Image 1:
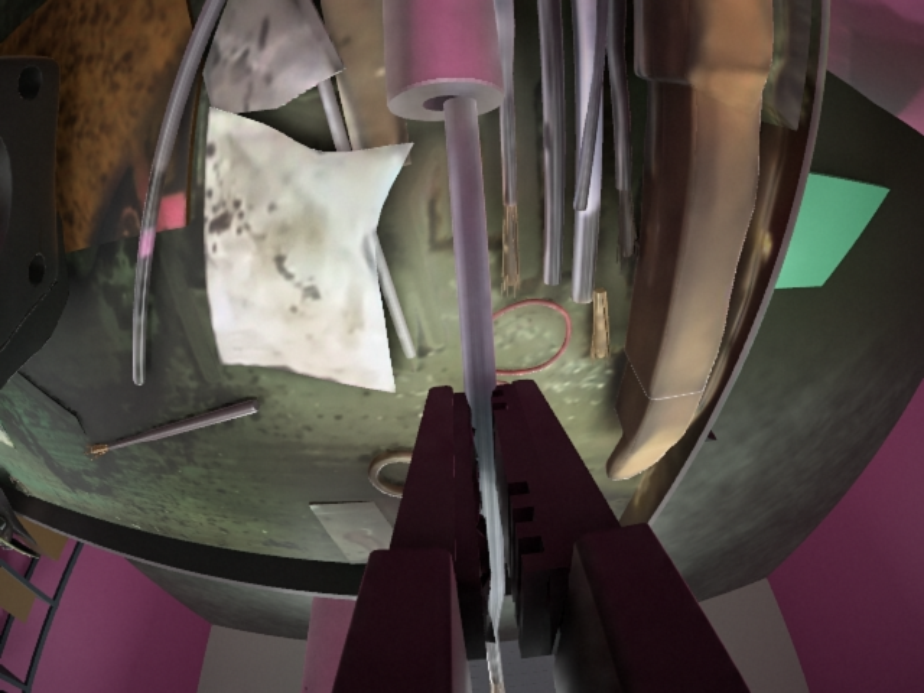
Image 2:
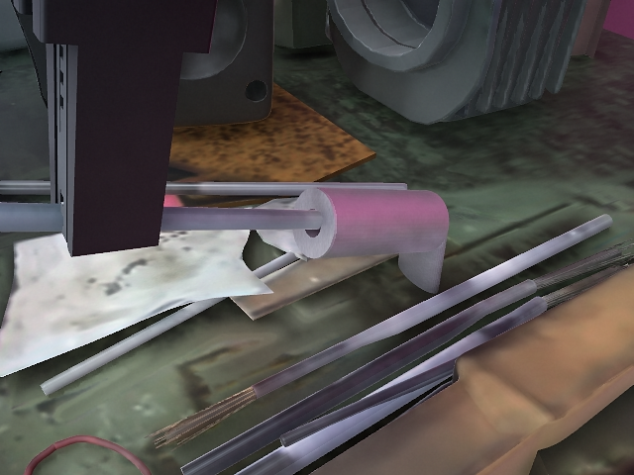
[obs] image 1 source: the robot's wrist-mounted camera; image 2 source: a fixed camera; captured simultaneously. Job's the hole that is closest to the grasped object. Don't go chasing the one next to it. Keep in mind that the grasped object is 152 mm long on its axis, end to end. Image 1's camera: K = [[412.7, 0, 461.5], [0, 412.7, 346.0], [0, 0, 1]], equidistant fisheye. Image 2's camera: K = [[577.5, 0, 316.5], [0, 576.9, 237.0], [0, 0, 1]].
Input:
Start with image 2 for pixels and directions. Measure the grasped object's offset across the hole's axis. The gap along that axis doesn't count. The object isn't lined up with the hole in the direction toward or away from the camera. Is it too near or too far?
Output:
Too near

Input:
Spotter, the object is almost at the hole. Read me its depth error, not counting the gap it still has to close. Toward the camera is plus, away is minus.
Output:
+3 mm

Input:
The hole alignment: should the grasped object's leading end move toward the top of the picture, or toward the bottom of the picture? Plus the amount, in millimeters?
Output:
1 mm down

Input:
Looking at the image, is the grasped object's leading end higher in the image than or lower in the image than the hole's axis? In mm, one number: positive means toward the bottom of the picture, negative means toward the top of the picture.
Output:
-1

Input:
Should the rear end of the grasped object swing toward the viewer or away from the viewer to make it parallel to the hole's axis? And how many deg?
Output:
1° away

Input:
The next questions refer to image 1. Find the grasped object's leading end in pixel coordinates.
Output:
(459, 102)

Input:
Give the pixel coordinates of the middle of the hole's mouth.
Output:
(446, 103)

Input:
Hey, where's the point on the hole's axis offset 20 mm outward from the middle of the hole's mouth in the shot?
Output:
(456, 228)

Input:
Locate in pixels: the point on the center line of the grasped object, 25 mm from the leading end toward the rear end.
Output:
(473, 265)

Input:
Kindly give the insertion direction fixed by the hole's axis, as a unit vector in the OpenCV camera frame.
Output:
[-0.08, -0.97, -0.24]

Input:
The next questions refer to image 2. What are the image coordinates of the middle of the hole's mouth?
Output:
(312, 223)

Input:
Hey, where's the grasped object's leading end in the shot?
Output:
(316, 219)

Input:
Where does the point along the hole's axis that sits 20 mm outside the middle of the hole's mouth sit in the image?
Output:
(242, 224)

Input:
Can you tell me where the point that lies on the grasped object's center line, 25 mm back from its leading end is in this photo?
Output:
(226, 219)

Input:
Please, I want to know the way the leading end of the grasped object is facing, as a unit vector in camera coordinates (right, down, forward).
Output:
[0.79, -0.02, 0.61]

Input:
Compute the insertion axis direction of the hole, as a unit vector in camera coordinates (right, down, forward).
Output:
[0.79, -0.03, 0.61]

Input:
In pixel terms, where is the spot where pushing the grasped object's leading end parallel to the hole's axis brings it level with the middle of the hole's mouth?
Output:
(319, 219)

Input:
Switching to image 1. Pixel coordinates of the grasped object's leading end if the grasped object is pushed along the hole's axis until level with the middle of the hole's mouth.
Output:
(459, 97)

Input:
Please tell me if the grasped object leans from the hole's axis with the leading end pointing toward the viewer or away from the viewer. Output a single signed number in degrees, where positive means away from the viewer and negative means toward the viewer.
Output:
1

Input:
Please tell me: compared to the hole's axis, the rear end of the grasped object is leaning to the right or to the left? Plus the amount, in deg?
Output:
0°
